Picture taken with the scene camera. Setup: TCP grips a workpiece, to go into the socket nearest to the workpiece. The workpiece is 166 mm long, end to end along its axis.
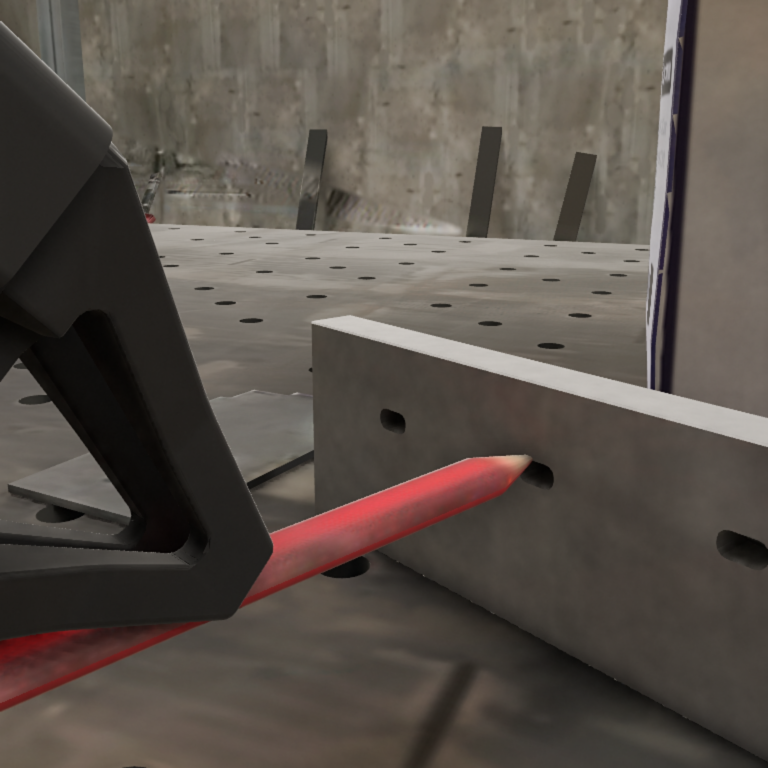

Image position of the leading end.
(528, 458)

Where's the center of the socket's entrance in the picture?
(535, 474)

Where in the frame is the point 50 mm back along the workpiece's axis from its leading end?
(361, 525)

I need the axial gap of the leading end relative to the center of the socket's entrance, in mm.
3 mm

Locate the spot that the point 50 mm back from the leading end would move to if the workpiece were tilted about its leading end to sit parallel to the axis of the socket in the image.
(357, 514)

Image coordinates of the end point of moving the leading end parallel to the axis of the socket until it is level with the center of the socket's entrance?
(536, 455)

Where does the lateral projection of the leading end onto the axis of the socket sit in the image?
(527, 477)

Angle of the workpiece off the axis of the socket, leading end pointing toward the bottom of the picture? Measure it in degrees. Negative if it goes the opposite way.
-3

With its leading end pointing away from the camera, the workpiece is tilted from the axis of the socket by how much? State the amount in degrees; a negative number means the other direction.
0

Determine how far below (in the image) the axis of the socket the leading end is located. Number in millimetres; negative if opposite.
-4

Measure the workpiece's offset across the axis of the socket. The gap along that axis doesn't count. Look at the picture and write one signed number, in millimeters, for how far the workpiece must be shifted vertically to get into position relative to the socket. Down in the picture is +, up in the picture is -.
+4 mm

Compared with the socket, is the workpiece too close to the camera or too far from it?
Too close

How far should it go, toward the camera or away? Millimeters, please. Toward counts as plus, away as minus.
-2 mm
